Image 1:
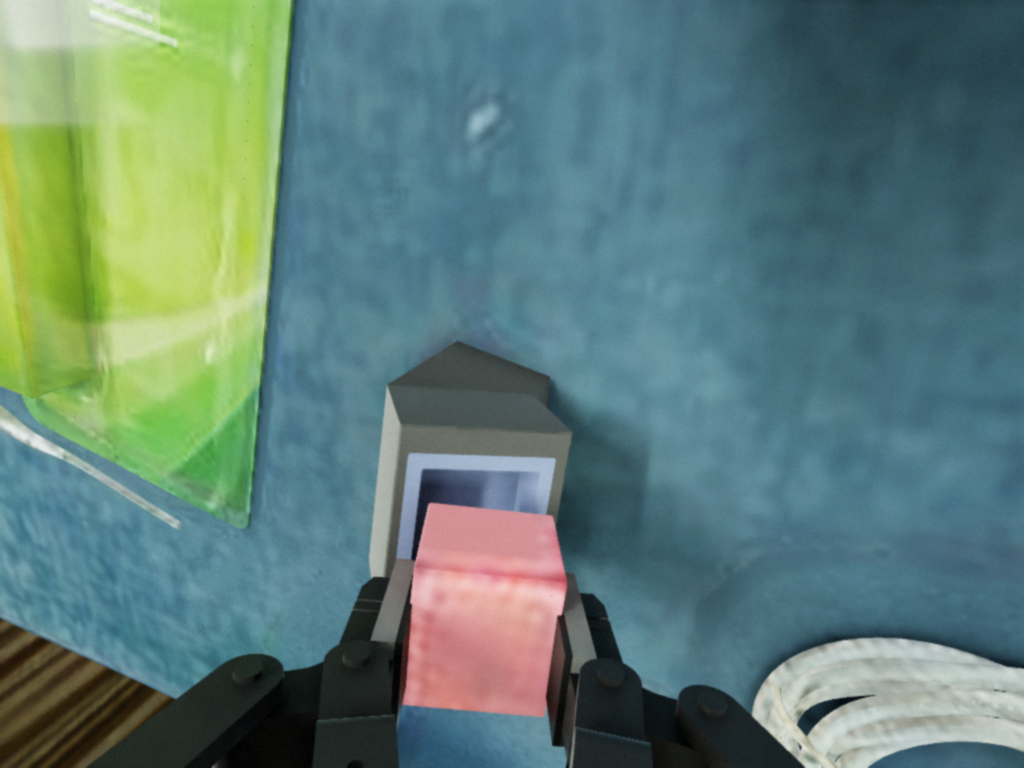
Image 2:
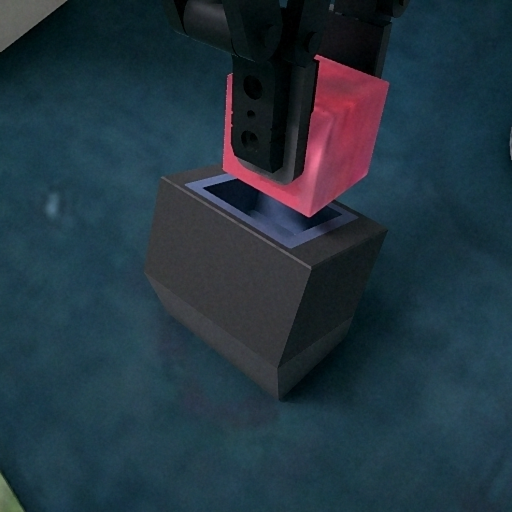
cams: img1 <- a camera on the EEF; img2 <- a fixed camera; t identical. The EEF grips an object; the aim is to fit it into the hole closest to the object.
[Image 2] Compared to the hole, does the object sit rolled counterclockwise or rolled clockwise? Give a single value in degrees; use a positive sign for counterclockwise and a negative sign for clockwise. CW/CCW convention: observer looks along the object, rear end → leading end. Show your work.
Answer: Across its leading end, its midline runs from [254, 151] to [340, 195]
Matched to the hole, that would run from [255, 151] to [339, 195]
So it's rolled about 1° counterclockwise
=> 1
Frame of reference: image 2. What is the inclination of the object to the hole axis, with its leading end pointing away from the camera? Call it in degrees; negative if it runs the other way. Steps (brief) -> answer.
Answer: If it were straight, the object would be seen about 69° from end-on
It's seen about 57° from end-on
Its rear end leans 69 - 57 = 12° towards the camera, so its leading end points away from the camera
=> 12
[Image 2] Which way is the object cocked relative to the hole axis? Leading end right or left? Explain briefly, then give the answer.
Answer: Leading end at [295, 172]
10 mm back along its center line: [299, 147]
If it were straight, that would be at [304, 145]
The difference has a component of 3.8 px left
At about 3.04 px/mm, that's 3.8 / 3.04 = 1.2 mm
Its rear end leans asin(1.2 / 10) = 7° that way, so its leading end points right
=> Right
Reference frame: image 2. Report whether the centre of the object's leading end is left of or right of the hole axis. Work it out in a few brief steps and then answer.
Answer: Leading end at [295, 172], hole at [274, 201]
Gap along the axis ≈ 13.4 mm
Pushed straight in, it lands at [285, 207]
Its miss has a component of 12.5 px right
Scale that way ≈ 2.84 px/mm
Offset = 12.5 / 2.84 = 4.4 mm
=> Right
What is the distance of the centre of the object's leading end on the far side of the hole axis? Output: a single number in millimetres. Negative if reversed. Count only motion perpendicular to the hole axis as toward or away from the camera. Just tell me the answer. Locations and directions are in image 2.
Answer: -2.2
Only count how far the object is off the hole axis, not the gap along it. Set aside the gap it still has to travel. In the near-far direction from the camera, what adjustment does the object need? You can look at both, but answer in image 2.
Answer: Move it farther from the camera.
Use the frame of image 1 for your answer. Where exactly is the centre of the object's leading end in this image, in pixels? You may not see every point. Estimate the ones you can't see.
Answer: [483, 567]
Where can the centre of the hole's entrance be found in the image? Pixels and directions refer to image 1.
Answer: [474, 528]
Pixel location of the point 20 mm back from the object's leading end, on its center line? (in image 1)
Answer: [482, 609]
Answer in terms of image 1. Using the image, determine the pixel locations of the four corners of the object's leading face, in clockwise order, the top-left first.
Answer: [428, 501], [553, 515], [535, 628], [416, 617]
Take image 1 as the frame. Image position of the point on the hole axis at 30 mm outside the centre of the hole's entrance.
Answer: [500, 585]
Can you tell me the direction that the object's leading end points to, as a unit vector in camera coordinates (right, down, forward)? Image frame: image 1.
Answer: [-0.03, -0.25, 0.97]
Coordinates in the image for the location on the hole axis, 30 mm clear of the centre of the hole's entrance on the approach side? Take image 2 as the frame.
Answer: [297, 120]
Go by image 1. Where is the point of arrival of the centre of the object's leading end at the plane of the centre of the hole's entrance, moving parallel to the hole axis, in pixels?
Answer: [473, 543]
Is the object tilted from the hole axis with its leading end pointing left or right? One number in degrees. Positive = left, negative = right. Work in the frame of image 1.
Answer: -13
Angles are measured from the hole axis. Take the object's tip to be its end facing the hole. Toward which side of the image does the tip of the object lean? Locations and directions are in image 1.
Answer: Right
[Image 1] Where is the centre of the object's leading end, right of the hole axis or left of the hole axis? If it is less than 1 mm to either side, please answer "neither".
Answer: Left
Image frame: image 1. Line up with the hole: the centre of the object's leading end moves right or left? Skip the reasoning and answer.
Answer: Right
